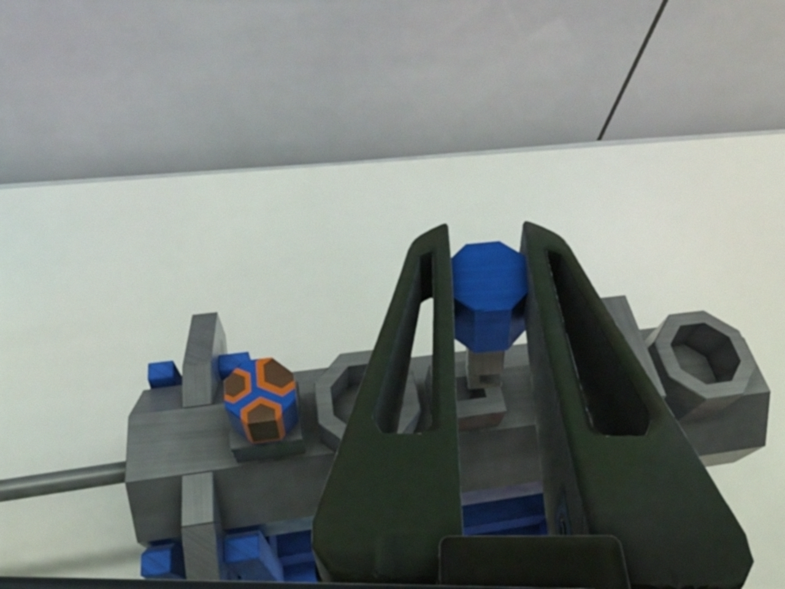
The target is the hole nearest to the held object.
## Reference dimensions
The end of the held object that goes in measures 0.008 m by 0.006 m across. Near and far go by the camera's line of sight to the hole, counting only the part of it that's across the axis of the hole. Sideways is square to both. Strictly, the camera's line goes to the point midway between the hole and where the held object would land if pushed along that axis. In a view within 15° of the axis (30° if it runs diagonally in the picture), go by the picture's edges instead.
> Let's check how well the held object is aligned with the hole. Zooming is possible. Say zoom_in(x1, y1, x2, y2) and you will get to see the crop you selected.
zoom_in(400, 270, 580, 450)
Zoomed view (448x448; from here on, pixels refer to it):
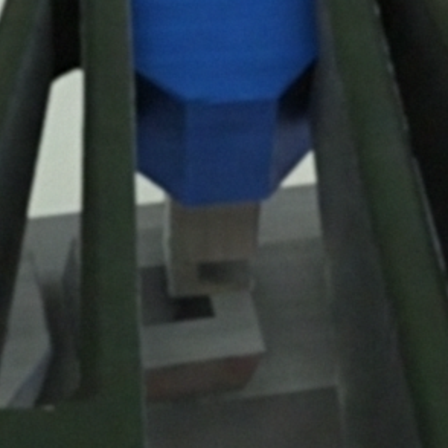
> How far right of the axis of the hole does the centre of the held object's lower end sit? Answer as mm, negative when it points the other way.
2.5
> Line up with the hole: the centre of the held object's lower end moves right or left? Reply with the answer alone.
Left
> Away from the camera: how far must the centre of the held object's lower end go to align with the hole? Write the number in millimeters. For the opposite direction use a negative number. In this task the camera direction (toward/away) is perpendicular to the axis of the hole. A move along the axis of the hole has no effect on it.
2.3
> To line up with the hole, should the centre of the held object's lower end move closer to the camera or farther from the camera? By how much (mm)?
Farther, 2.3 mm
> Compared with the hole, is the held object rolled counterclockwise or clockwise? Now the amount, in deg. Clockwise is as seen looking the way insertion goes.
Clockwise, 7 deg
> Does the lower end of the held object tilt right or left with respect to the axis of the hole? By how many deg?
Right, 10 deg
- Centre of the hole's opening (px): [168, 293]
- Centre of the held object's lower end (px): [207, 267]
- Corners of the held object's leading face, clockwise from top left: [163, 243], [244, 237], [253, 292], [170, 298]
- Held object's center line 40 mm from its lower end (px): [217, 26]
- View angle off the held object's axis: 27 deg
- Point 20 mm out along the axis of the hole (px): [203, 212]
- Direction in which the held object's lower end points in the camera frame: [0.10, 0.57, 0.82]
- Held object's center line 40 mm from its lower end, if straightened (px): [307, 56]
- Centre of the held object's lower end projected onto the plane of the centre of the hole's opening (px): [182, 321]
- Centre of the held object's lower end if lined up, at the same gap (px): [193, 237]
